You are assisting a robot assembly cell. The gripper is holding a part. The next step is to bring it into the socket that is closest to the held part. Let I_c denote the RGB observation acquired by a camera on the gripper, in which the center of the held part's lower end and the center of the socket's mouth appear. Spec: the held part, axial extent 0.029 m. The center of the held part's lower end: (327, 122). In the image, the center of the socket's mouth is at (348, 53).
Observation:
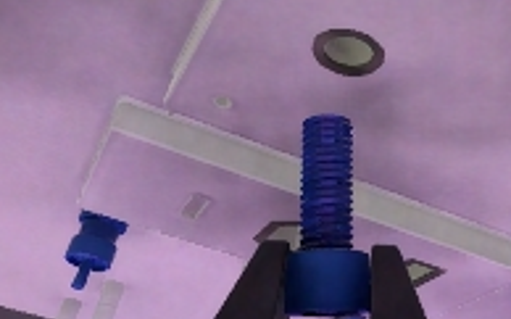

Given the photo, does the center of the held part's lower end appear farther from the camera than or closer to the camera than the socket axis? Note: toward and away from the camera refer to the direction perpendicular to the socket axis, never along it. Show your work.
Leading end at (327, 122), socket at (348, 53)
Gap along the axis ≈ 13.0 mm
Pushed straight in, it lands at (338, 61)
Its miss has a component of 9.3 px farther from the camera
Scale that way ≈ 3.57 px/mm
Offset = 9.3 / 3.57 = 2.6 mm
=> Farther
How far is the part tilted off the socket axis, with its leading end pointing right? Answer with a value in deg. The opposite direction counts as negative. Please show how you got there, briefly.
Leading end at (327, 122)
20 mm back along its center line: (328, 251)
If it were straight, that would be at (306, 240)
The difference has a component of 24.2 px right
At about 6.86 px/mm, that's 24.2 / 6.86 = 3.5 mm
Its back end leans asin(3.5 / 20) = 10° that way, so its leading end points left
=> -10
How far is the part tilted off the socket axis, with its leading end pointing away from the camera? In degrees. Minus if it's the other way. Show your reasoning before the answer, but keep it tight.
If it were straight, the part would be seen about 57° from end-on
It's seen about 71° from end-on
Its back end leans 71 - 57 = 14° farther from the camera, so its leading end points closer to the camera
=> -14
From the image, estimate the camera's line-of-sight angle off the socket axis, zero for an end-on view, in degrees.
51°
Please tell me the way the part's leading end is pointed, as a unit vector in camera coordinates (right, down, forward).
[-0.03, -0.89, 0.46]
